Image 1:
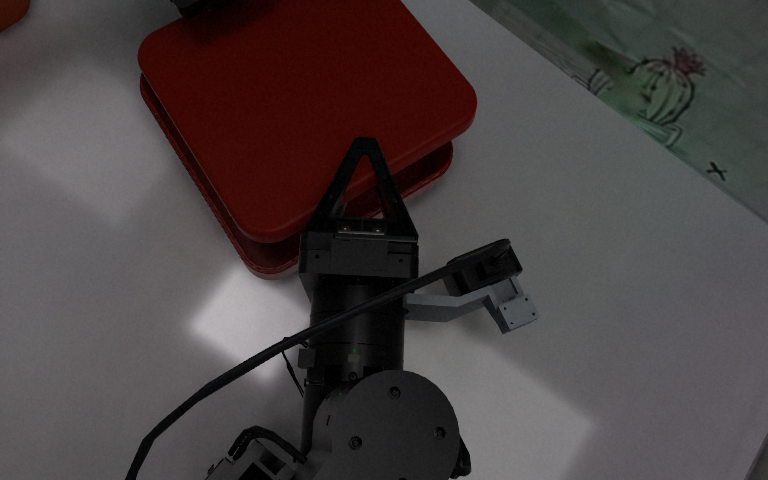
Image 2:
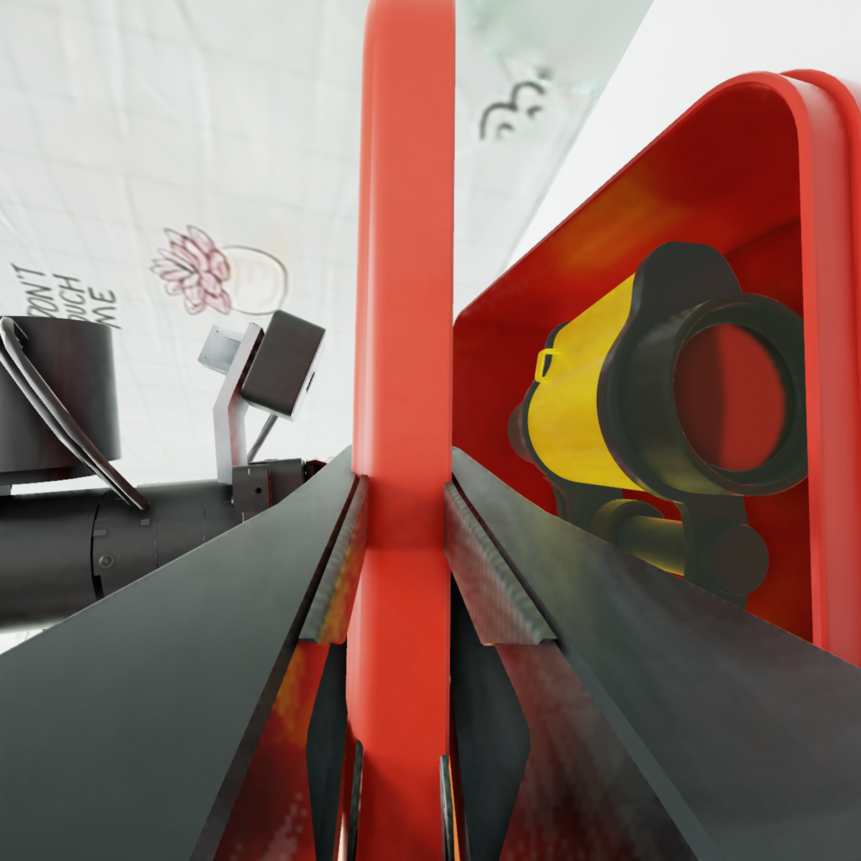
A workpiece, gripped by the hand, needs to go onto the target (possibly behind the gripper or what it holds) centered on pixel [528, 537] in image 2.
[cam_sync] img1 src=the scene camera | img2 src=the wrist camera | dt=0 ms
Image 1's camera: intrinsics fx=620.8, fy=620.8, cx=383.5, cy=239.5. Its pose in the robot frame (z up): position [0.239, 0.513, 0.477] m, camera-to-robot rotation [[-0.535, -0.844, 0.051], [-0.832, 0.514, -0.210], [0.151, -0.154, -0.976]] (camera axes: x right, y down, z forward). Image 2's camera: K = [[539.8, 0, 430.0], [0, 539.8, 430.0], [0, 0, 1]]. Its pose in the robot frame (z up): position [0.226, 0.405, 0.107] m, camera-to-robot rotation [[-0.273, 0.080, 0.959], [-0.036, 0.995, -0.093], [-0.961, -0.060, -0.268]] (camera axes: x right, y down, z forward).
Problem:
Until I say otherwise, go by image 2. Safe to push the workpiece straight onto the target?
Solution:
No. Tilt the workpiece's rear end 15° toward the viewer, pivoting on its leading end. Move the workpiece 9.3 mm toward the bottom of the picture and 8.1 mm toward the viewer. Then push it straight on.

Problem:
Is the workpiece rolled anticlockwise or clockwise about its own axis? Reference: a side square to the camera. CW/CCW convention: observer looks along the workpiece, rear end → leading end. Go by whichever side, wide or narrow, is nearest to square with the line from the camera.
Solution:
Clockwise
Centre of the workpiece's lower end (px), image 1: x=306, y=85
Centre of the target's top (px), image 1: x=301, y=115
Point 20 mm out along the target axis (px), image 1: x=301, y=105
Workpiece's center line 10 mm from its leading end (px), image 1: x=304, y=77
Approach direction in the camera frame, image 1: [-0.15, 0.15, 0.98]
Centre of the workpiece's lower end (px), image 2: x=432, y=503
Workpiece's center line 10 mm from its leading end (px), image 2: x=398, y=503
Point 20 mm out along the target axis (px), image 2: x=464, y=536
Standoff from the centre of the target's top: 27.2 mm
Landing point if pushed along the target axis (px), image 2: x=516, y=505
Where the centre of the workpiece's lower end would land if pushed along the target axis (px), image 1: x=305, y=100
